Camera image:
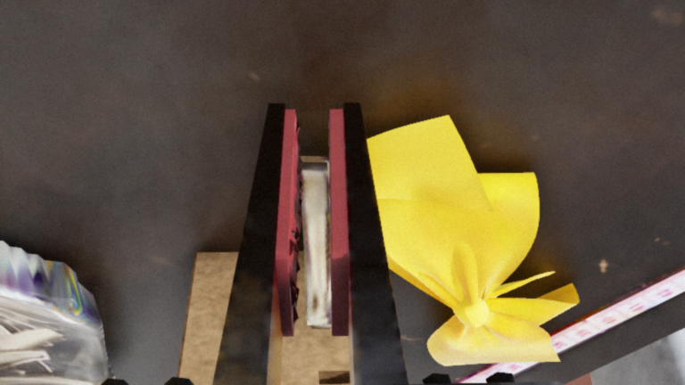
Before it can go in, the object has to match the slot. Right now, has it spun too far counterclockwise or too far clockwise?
clockwise

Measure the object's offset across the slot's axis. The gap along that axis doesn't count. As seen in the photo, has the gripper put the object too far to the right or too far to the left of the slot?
It has put it too far to the left.

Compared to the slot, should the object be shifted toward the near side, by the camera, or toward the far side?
Toward the near side, 10.1 mm.

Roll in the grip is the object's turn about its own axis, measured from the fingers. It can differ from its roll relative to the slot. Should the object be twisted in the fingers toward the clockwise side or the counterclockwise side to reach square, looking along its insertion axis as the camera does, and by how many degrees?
the counterclockwise side, 7 degrees

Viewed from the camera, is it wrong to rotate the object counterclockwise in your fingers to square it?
No

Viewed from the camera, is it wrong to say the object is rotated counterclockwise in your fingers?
Yes

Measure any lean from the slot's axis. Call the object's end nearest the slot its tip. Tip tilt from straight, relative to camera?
22° toward the camera.
